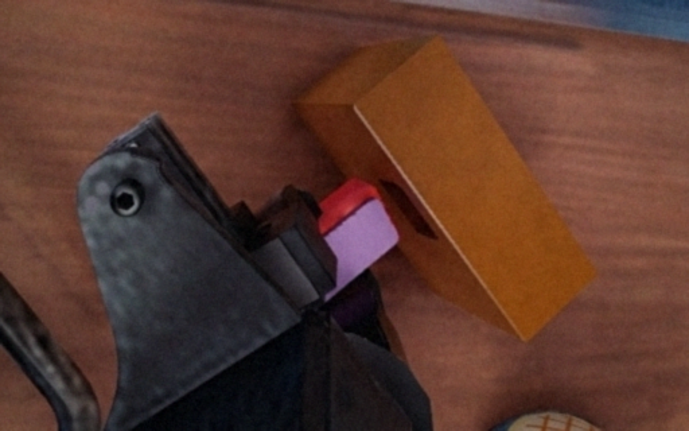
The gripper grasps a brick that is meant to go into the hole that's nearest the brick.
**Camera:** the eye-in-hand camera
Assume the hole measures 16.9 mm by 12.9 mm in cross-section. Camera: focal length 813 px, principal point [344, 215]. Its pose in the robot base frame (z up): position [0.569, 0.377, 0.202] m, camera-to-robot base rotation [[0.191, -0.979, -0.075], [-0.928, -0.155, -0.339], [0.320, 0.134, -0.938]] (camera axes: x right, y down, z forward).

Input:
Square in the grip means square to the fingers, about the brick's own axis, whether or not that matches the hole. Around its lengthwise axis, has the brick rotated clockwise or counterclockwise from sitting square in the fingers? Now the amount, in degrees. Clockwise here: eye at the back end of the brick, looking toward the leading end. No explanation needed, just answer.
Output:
13.9 degrees clockwise
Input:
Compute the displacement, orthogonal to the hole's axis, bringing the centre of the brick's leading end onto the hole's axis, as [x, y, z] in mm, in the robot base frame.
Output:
[-1.6, -1.9, 6.5]
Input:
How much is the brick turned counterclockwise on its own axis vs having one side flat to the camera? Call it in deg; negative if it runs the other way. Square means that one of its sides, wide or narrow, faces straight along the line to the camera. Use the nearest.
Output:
-32.9
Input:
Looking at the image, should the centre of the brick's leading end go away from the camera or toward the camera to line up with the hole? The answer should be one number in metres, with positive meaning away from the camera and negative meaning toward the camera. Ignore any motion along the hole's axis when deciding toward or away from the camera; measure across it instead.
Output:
-0.0052
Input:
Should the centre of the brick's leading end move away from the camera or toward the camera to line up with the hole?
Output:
toward
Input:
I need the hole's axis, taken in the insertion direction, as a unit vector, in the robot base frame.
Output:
[0.76, -0.65, 0.00]
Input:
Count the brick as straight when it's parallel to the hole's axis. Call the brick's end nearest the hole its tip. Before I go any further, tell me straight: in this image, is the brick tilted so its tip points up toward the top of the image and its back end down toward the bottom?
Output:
No
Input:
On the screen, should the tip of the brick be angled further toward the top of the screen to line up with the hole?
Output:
Yes
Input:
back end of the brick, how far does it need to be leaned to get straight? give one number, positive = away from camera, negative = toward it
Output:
+4.9°
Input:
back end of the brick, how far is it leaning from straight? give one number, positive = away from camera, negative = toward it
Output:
-4.9°
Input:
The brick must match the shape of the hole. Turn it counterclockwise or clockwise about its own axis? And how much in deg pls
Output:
13.9 degrees counterclockwise
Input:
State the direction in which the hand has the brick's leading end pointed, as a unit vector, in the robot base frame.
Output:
[0.72, -0.69, -0.07]
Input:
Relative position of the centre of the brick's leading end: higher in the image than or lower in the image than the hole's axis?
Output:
higher
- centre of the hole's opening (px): [408, 209]
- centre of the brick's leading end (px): [380, 208]
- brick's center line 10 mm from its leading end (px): [347, 234]
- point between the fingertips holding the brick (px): [300, 264]
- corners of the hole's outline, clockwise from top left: [377, 178], [398, 183], [441, 242], [417, 233]
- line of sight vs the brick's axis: 73.5 degrees
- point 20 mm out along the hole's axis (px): [342, 267]
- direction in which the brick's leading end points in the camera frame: [0.76, -0.61, 0.24]
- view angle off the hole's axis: 77.0 degrees
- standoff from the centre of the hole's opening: 0.0036 m
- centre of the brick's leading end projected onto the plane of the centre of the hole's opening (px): [391, 198]
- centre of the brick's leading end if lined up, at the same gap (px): [396, 220]
